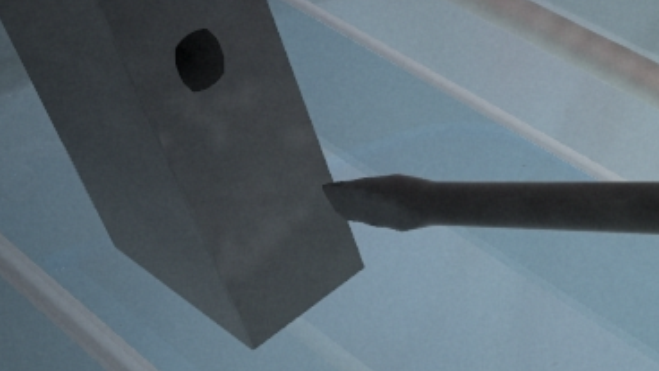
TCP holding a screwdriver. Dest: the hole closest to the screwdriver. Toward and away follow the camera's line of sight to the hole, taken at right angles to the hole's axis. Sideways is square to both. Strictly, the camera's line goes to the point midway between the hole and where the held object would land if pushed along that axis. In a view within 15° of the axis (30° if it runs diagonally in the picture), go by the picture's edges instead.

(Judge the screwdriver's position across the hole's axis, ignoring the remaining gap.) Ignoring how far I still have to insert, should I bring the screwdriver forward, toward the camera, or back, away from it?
I should bring it forward.

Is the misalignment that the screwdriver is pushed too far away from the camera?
Yes

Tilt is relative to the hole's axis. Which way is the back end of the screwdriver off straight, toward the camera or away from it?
Toward the camera, by 12°.

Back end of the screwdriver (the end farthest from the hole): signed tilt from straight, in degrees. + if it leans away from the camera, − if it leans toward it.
-12°

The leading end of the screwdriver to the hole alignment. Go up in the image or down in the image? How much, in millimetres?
5.2 mm up

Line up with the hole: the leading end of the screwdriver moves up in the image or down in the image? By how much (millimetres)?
5.2 mm up

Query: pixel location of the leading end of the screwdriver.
(332, 201)

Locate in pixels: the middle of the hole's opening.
(200, 60)

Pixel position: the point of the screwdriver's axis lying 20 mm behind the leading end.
(461, 203)

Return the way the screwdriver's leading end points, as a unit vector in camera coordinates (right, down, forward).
[-0.74, -0.04, 0.67]

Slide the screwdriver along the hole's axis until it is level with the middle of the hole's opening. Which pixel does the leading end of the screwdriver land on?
(223, 132)

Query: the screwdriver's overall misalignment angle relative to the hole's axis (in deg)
22
